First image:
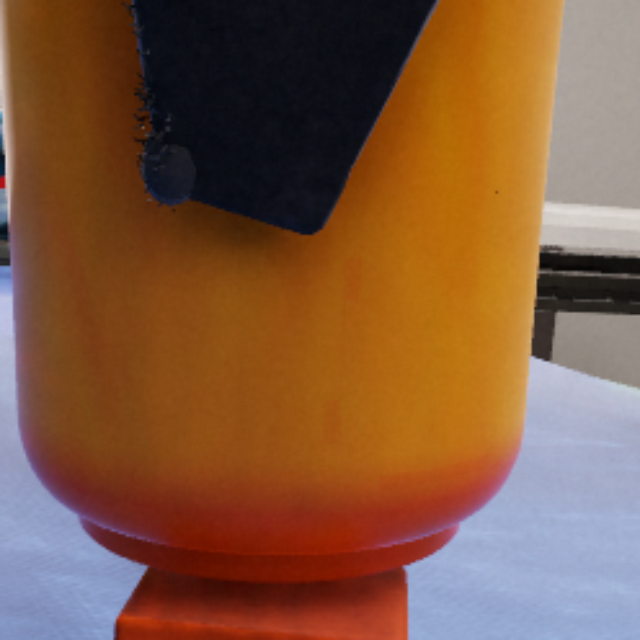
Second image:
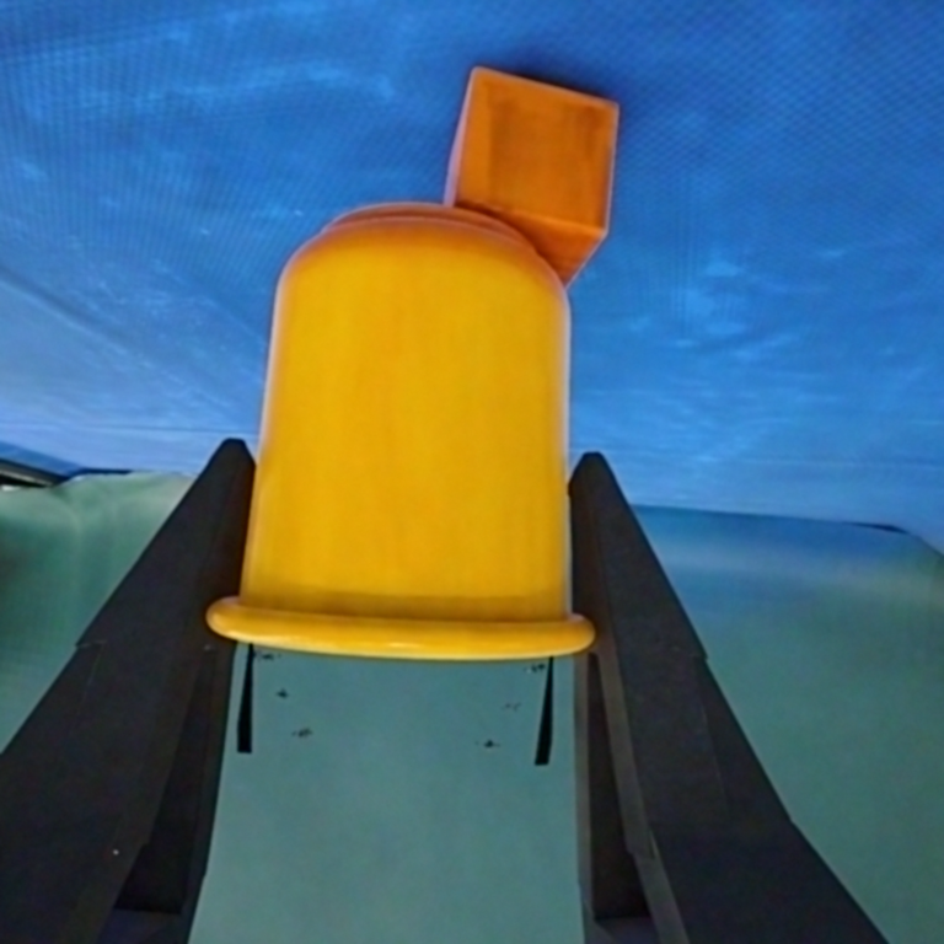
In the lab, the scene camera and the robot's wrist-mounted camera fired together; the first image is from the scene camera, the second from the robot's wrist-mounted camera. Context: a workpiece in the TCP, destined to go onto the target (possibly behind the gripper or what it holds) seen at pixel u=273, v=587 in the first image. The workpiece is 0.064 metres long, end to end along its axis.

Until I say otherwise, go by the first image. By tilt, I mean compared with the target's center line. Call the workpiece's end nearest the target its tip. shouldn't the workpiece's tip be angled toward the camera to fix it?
yes
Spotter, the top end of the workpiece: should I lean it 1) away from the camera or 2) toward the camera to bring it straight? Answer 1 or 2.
1
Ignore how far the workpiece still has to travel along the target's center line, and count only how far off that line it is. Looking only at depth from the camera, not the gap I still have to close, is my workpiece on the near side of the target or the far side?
It's on the far side.
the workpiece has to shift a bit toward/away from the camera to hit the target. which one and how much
toward, 15 mm
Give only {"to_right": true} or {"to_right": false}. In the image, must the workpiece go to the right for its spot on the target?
{"to_right": true}
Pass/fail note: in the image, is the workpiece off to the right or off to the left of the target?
Off to the left
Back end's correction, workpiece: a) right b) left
a
